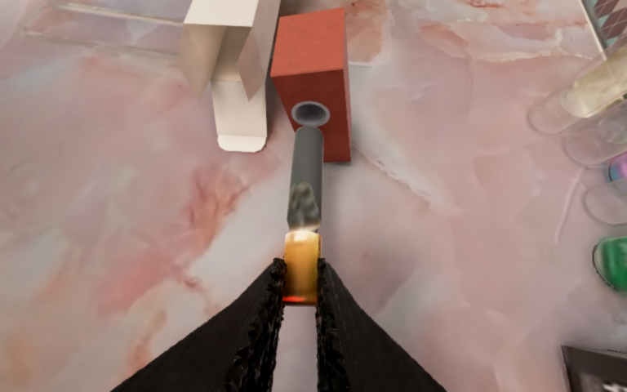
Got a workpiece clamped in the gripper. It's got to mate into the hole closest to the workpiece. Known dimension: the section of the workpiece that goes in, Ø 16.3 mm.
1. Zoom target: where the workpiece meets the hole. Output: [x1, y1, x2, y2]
[170, 30, 380, 240]
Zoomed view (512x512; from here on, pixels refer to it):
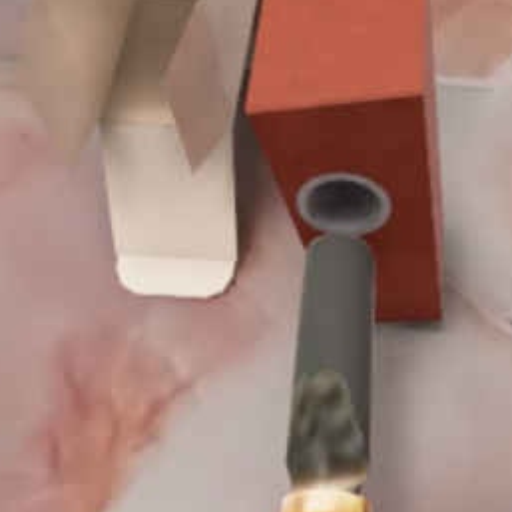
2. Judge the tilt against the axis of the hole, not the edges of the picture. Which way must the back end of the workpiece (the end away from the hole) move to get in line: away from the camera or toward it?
Away from the camera
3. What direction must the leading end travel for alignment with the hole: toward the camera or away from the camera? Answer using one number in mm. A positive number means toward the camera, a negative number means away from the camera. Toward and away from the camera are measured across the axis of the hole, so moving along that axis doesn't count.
3.6
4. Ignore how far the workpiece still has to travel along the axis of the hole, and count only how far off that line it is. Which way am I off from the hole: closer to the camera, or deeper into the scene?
Deeper into the scene.
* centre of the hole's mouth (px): [343, 207]
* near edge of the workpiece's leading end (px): [341, 231]
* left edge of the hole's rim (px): [305, 203]
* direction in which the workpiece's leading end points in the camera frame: [0.04, -0.89, 0.46]
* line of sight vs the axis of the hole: 51°
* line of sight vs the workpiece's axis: 49°
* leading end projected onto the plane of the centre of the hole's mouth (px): [343, 217]
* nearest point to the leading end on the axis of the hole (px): [340, 247]
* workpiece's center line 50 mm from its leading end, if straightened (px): [322, 467]
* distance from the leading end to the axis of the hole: 3.6 mm
